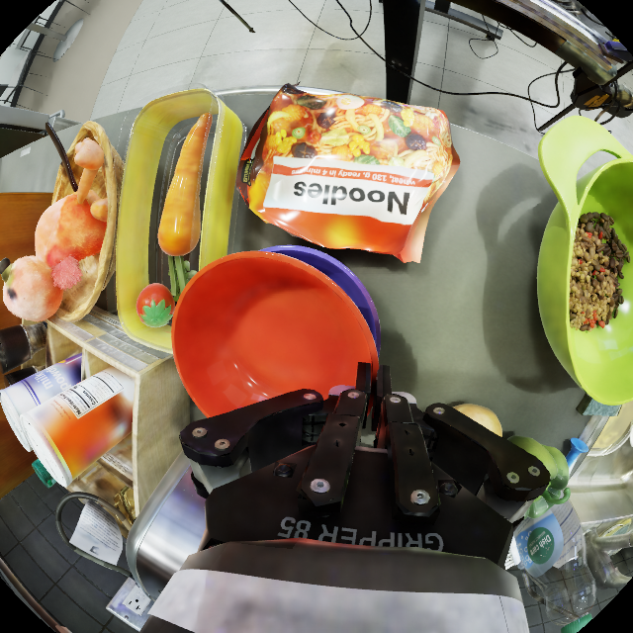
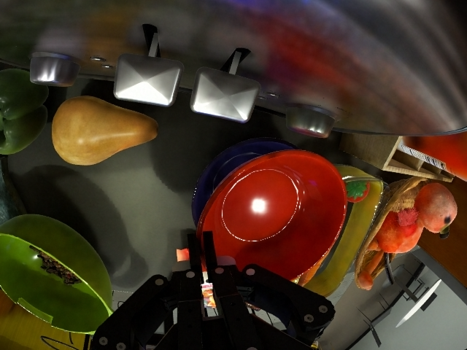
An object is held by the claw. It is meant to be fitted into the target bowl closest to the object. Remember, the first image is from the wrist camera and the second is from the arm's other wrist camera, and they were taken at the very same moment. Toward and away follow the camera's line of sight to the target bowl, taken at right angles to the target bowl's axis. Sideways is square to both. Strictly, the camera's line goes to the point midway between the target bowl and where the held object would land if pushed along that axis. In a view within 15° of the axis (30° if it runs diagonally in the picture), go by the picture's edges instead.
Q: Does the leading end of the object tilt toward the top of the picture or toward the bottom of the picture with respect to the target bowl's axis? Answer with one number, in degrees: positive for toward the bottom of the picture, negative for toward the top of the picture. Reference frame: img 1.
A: -3
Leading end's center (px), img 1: [285, 341]
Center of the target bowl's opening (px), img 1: [287, 338]
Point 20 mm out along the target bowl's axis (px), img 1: [279, 347]
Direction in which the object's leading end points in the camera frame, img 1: [0.24, -0.29, 0.93]
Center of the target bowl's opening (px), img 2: [260, 205]
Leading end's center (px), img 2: [262, 207]
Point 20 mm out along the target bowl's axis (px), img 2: [267, 215]
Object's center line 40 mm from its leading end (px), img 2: [278, 228]
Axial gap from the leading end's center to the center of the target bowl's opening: 6.0 mm
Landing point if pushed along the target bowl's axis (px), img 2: [260, 204]
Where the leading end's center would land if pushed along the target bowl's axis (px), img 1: [288, 338]
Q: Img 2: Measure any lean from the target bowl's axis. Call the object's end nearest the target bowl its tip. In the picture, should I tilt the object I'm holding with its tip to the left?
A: No
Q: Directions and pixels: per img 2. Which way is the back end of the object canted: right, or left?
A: It's canted right.
